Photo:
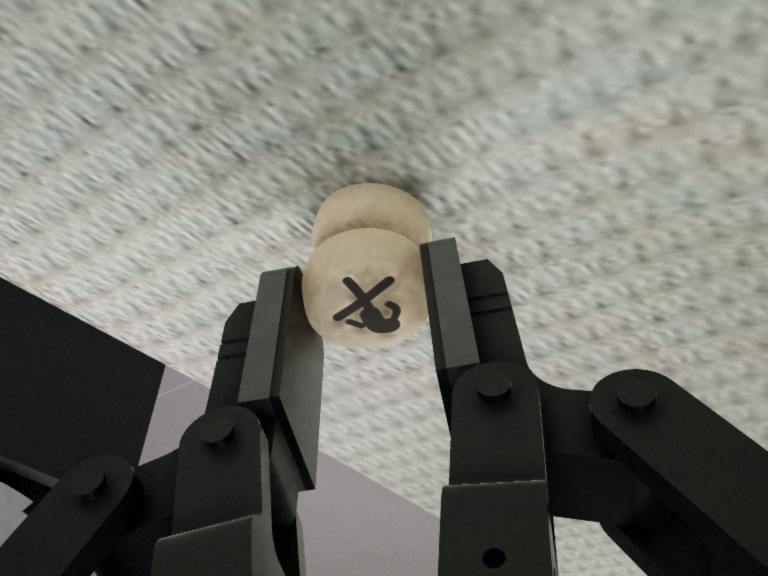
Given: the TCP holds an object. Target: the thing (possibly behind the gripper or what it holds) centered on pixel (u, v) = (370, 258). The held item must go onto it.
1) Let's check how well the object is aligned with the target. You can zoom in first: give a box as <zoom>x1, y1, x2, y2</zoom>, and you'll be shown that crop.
<zoom>260, 160, 470, 370</zoom>
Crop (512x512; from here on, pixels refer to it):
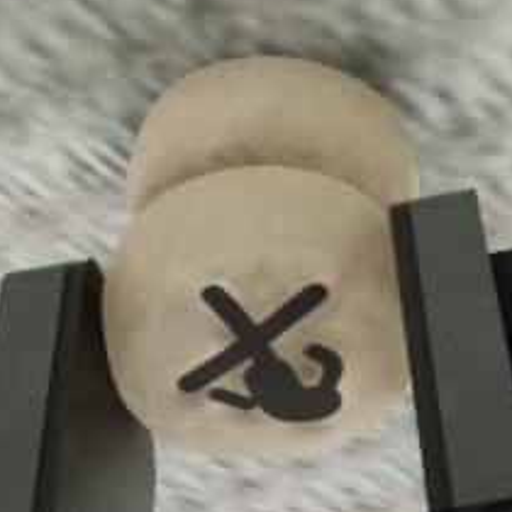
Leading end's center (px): (258, 269)
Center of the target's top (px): (268, 239)
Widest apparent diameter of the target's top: 275 px
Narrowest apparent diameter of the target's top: 175 px
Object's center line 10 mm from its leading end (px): (264, 360)
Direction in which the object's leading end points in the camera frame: [-0.06, -0.71, 0.70]
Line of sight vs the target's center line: 51°
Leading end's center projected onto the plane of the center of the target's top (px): (266, 194)
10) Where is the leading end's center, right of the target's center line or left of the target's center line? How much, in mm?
0.5 mm left
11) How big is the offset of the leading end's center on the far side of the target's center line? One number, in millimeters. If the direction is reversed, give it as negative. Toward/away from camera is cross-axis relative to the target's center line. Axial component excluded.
-5.8
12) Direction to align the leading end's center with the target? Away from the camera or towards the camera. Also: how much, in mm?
5.8 mm away
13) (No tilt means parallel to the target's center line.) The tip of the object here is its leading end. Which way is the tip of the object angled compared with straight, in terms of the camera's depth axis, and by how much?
Away from the camera, 8°
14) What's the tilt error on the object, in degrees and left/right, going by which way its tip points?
7° left
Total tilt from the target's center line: 11°
